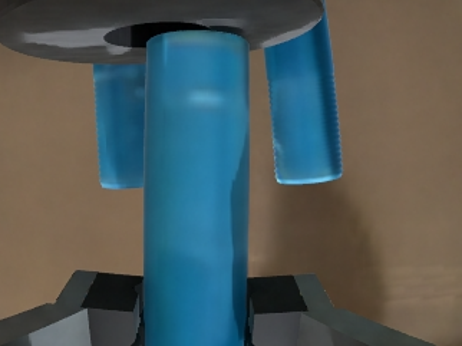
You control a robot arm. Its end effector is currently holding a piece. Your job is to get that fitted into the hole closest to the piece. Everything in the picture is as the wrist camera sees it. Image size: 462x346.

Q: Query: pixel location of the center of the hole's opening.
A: [158, 36]
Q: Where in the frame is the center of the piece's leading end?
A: [198, 42]
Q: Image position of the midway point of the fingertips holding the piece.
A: [195, 301]
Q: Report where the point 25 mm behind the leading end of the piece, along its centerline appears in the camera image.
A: [196, 162]
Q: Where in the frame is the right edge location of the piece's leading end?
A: [248, 43]
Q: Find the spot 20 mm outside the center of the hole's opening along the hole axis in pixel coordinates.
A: [164, 134]
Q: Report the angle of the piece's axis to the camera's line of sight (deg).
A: 77
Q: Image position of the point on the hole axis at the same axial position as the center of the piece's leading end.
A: [158, 43]
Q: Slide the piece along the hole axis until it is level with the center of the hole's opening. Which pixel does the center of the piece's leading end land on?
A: [197, 36]
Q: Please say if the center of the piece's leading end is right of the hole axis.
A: yes
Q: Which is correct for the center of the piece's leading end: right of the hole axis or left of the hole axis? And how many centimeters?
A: 0.8 cm right
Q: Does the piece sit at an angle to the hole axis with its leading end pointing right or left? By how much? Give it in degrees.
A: 5° right
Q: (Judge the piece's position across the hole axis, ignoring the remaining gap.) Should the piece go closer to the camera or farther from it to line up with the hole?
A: Closer
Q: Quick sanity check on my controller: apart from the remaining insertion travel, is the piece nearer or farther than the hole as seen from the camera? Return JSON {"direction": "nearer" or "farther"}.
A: {"direction": "farther"}
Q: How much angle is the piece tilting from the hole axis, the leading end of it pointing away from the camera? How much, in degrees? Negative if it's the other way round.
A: +1
